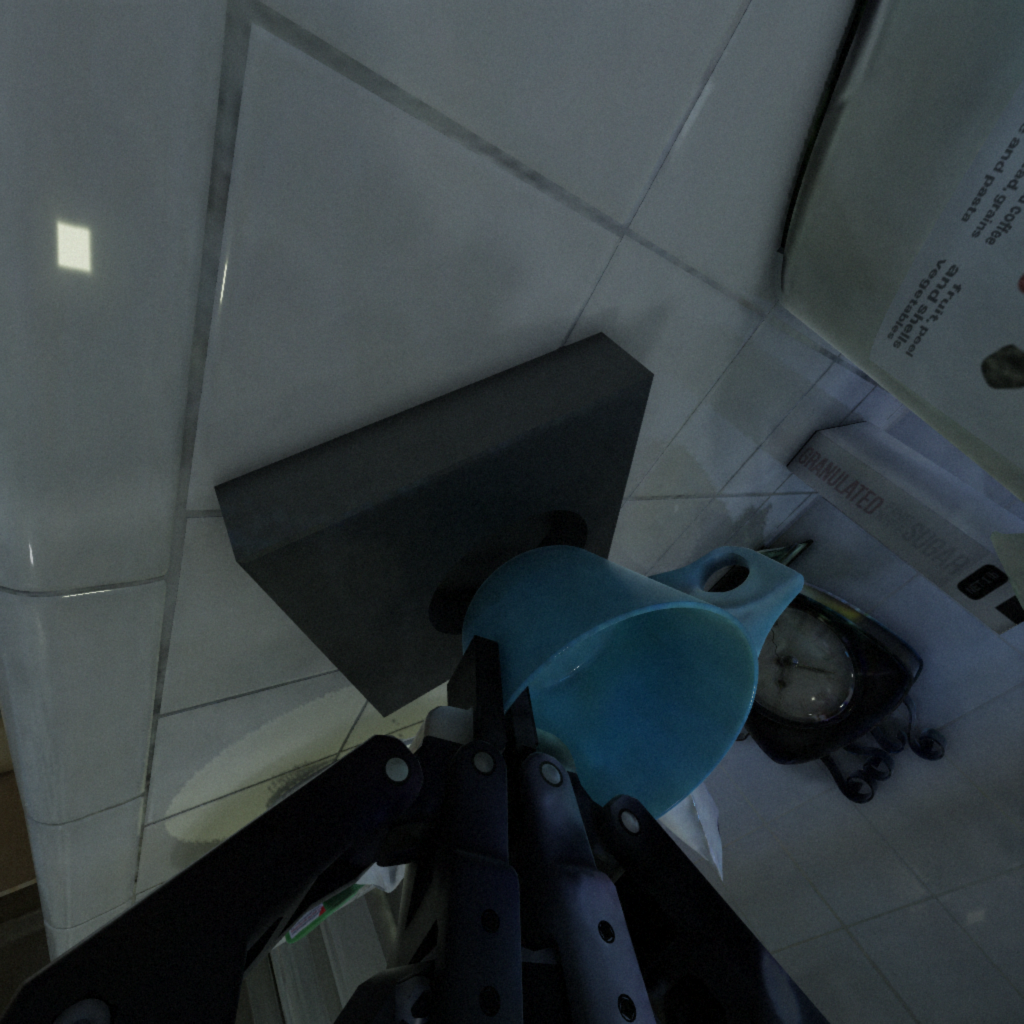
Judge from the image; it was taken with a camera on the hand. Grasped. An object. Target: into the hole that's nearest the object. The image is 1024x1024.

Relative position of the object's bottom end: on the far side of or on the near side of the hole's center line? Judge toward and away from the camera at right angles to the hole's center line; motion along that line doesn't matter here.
far side
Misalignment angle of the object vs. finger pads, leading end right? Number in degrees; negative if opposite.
-14
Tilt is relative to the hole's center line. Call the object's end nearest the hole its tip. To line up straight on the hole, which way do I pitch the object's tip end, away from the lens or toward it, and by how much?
Toward the lens, 26°
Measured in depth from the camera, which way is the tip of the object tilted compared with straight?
Away from the camera
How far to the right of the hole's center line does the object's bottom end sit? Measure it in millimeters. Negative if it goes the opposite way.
+0.1
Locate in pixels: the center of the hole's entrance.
(512, 576)
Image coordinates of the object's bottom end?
(539, 615)
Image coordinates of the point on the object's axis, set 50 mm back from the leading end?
(602, 704)
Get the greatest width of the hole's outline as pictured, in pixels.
185 px
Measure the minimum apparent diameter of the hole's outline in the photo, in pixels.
80 px
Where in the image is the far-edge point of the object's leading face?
(570, 660)
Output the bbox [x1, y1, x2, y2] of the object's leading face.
[462, 543, 610, 680]
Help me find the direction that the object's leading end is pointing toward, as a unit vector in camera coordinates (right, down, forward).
[-0.36, -0.40, 0.84]
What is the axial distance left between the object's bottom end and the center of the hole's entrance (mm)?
19.5 mm
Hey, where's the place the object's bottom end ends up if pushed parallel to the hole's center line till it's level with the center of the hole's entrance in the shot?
(515, 580)
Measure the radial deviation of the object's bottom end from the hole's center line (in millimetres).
4.2 mm
